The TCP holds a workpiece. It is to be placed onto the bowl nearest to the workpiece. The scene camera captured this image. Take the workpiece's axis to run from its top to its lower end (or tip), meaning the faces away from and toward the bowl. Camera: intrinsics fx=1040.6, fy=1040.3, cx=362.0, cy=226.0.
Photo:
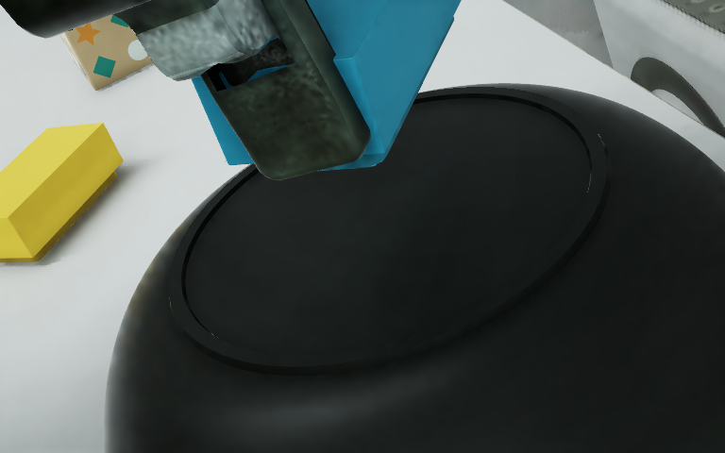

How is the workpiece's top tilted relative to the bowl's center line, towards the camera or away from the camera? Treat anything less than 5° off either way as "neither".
neither
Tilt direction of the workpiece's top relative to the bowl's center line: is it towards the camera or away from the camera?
towards
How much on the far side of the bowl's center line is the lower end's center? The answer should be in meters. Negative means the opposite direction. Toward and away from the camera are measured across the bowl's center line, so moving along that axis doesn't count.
0.0098
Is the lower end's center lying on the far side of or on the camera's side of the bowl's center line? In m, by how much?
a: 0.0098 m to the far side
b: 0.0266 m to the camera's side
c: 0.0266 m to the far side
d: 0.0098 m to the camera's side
a
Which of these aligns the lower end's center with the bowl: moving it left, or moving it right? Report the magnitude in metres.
left, 0.0057 m
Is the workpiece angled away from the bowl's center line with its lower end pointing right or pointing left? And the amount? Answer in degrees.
left, 2°
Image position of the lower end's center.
(363, 90)
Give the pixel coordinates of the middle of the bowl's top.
(379, 210)
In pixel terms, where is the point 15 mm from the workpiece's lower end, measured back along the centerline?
(342, 25)
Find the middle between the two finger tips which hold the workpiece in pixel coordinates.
(385, 88)
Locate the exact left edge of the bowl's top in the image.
(157, 294)
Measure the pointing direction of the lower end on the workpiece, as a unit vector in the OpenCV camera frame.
[0.29, 0.79, 0.55]
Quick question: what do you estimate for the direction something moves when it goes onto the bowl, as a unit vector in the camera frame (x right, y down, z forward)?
[0.32, 0.79, 0.52]
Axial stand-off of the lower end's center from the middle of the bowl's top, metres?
0.0225 m
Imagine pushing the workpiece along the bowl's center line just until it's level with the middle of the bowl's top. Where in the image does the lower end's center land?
(396, 178)
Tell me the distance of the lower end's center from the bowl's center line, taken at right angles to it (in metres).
0.0113 m
